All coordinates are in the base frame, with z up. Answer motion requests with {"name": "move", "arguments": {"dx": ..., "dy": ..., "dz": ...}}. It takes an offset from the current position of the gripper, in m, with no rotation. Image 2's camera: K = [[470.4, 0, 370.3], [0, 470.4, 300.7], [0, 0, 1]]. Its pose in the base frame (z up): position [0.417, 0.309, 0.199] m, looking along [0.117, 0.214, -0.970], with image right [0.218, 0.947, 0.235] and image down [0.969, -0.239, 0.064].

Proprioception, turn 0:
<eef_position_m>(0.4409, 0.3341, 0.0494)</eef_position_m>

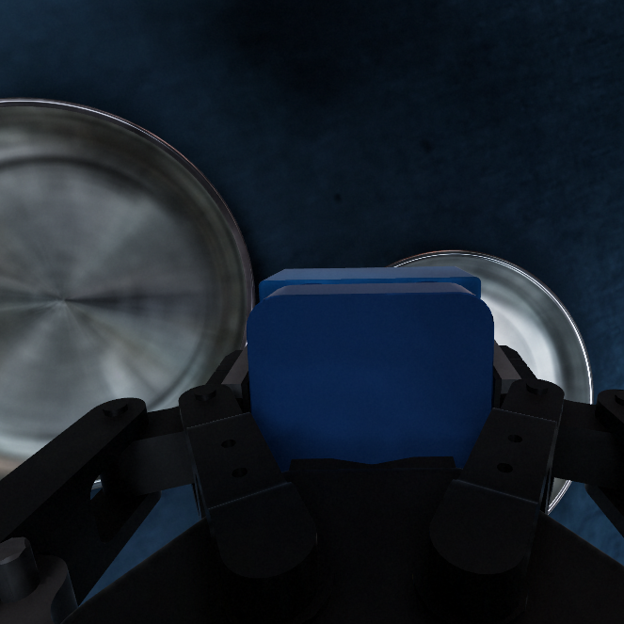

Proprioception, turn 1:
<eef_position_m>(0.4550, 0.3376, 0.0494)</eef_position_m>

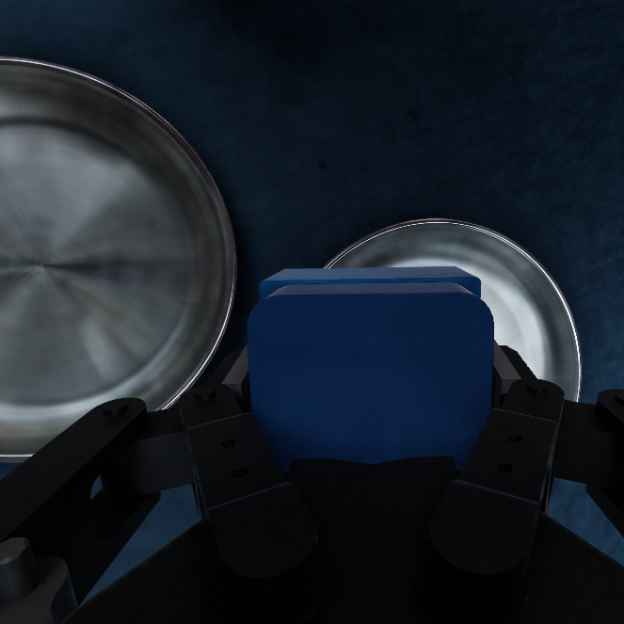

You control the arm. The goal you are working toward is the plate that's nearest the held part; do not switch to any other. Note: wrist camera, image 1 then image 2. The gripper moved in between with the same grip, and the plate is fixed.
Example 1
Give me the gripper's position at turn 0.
(0.4409, 0.3341, 0.0494)
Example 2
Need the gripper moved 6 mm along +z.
{"name": "move", "arguments": {"dx": 0.0000, "dy": 0.0000, "dz": 0.0060}}
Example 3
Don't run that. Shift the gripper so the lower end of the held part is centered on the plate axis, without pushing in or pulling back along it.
{"name": "move", "arguments": {"dx": 0.0257, "dy": 0.0293, "dz": 0.0000}}
